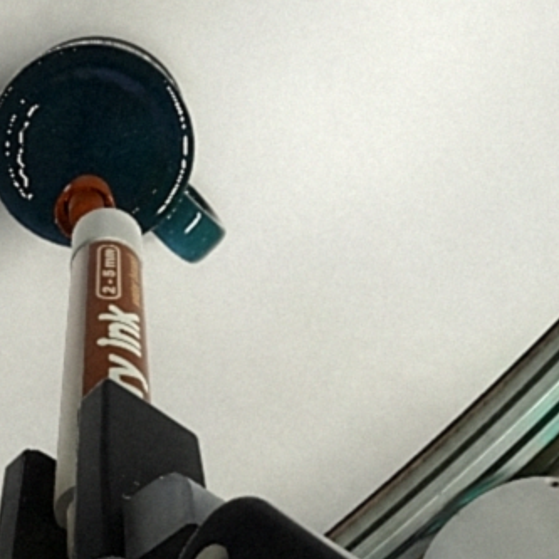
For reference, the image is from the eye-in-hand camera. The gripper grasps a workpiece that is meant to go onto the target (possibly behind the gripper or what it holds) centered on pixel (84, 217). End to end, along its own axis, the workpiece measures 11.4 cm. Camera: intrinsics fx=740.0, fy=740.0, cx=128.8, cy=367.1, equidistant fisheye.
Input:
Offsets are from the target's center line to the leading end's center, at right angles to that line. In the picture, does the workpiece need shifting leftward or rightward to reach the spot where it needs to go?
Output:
It needs shifting leftward.
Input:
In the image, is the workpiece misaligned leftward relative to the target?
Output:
No
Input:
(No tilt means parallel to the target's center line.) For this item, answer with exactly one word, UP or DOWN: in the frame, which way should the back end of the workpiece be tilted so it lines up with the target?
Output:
UP
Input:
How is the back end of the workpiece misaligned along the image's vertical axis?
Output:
Tilted down
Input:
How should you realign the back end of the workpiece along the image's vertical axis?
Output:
Tilt it up
